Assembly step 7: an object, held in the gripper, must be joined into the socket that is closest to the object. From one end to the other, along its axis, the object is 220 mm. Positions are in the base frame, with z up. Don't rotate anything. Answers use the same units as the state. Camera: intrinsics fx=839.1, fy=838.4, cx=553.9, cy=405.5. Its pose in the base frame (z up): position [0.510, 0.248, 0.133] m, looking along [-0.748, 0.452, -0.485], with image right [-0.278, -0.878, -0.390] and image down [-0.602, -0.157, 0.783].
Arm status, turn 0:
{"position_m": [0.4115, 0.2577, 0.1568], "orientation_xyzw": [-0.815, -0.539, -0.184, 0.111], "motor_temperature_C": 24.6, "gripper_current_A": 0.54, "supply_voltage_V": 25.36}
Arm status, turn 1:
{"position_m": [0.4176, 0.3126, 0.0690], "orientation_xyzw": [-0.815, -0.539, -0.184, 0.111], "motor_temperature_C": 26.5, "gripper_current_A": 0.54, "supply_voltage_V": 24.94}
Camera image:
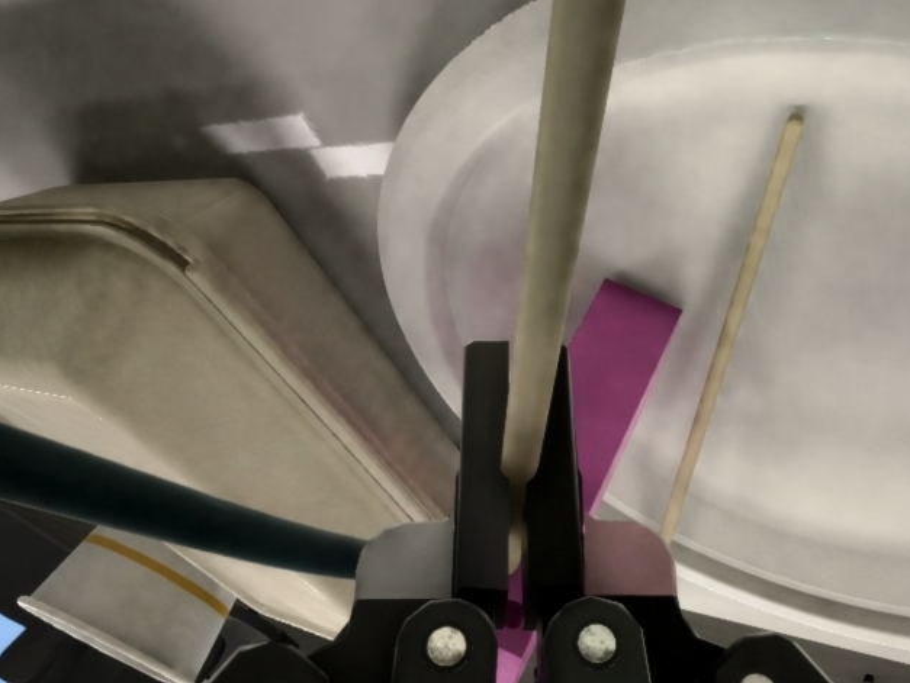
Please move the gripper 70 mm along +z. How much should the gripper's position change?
[0.0000, 0.0000, 0.0700]
